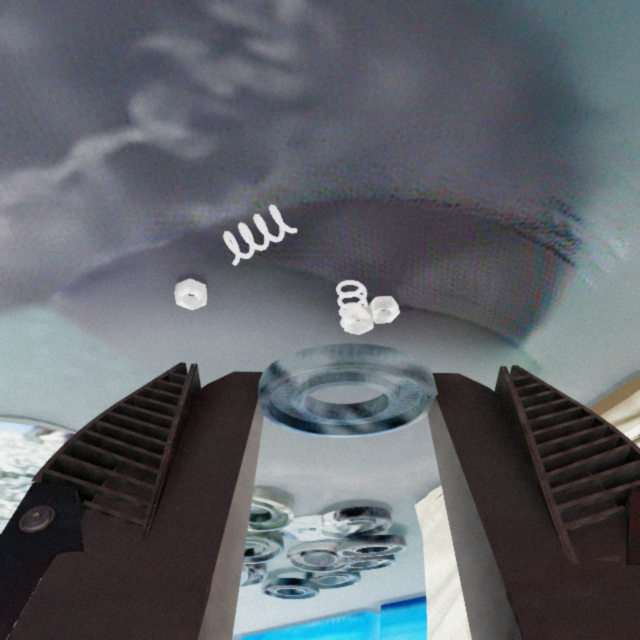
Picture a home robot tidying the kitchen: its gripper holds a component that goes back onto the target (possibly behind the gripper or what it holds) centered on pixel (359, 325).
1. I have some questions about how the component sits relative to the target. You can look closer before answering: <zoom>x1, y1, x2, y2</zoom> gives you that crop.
<zoom>160, 270, 440, 550</zoom>
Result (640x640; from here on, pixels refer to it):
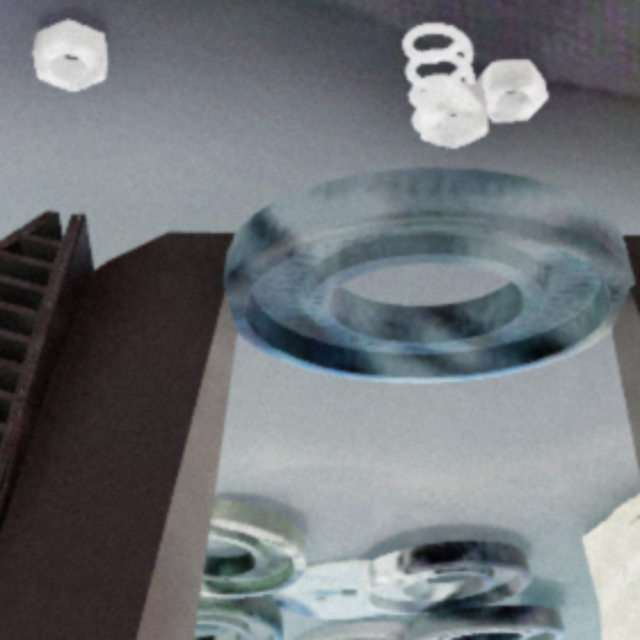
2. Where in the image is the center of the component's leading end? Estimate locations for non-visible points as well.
(424, 267)
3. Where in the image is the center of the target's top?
(456, 126)
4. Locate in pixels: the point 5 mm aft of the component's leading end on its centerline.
(426, 306)
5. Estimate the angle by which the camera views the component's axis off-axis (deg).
65°
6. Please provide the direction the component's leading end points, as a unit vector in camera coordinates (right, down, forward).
[0.00, -0.84, 0.55]
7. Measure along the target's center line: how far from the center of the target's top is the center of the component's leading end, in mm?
23.1 mm
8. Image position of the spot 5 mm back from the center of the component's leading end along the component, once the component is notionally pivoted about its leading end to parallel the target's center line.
(428, 303)
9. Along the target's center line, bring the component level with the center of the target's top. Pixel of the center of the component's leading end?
(409, 123)
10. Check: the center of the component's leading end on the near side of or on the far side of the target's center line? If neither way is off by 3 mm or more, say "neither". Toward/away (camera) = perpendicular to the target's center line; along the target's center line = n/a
neither
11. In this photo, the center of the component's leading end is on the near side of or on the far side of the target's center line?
near side
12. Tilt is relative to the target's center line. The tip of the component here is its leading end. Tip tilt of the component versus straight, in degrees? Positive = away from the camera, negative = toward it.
-8°
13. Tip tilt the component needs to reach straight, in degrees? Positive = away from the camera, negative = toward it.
+8°
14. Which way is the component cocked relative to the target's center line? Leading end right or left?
right
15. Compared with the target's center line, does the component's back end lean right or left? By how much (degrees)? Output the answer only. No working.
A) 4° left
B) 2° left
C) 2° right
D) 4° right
A
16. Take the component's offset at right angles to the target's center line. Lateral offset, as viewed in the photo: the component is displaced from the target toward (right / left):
Left
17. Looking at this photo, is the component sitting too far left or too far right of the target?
It's sitting too far left.
